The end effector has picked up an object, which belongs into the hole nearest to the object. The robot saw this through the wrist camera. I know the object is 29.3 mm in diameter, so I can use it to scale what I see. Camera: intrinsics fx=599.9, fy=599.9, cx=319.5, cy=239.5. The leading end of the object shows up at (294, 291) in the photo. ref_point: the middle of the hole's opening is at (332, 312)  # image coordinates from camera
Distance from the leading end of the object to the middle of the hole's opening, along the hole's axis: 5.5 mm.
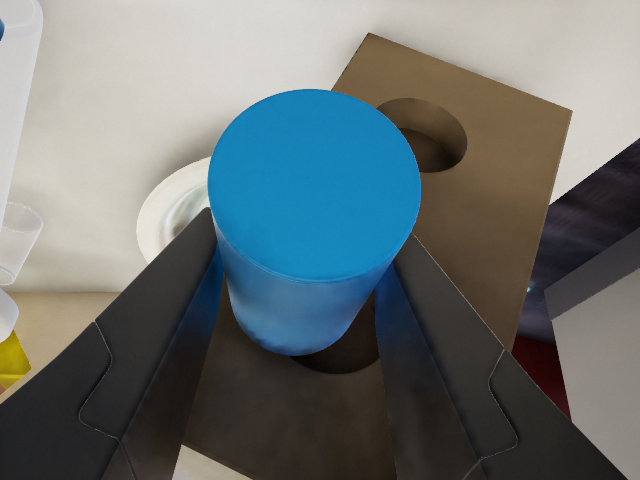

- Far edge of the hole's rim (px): (345, 260)
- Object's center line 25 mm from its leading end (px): (301, 257)
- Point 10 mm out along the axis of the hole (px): (339, 292)
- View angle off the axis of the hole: 29 degrees
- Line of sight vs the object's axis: 15 degrees
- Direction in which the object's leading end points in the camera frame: [-0.09, 0.34, 0.94]
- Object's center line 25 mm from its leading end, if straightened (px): (307, 229)
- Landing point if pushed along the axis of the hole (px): (292, 303)
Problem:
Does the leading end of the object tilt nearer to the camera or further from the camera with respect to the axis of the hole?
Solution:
Further
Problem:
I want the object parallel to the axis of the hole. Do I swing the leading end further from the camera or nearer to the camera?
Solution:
Nearer
